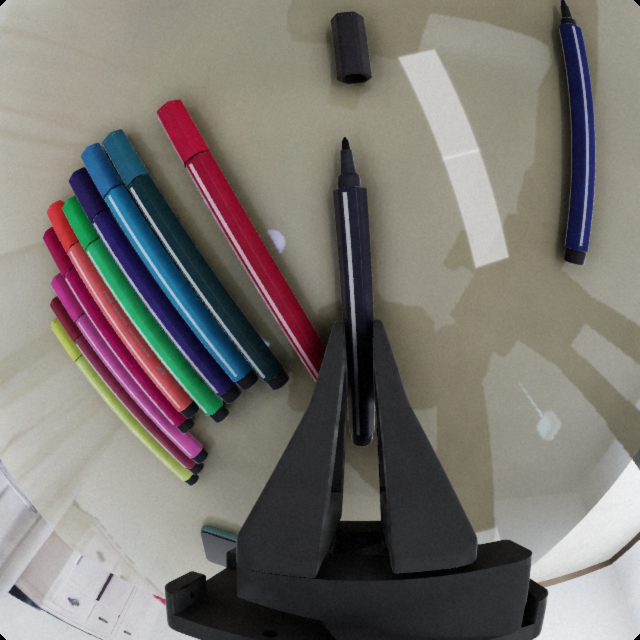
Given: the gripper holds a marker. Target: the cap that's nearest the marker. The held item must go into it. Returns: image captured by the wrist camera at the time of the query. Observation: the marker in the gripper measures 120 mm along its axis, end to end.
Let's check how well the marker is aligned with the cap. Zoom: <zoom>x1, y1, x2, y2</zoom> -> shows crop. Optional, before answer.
<zoom>230, 50, 430, 250</zoom>
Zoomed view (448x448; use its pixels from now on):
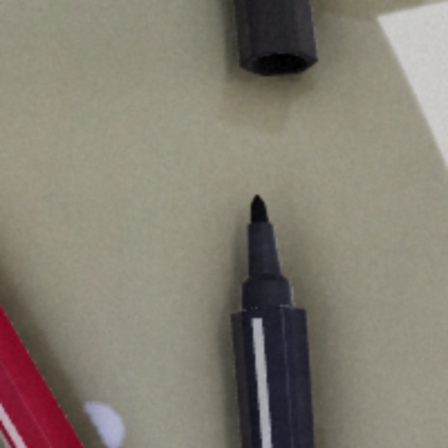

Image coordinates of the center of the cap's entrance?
(279, 64)

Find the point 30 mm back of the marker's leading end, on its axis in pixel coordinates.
(274, 393)

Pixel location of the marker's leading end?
(256, 194)

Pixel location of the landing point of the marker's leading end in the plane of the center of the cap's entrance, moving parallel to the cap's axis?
(244, 65)

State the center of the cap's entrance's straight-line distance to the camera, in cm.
11.2 cm

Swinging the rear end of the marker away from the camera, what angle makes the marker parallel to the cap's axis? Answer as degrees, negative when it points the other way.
1.5

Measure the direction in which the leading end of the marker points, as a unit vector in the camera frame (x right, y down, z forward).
[-0.09, -0.93, -0.34]
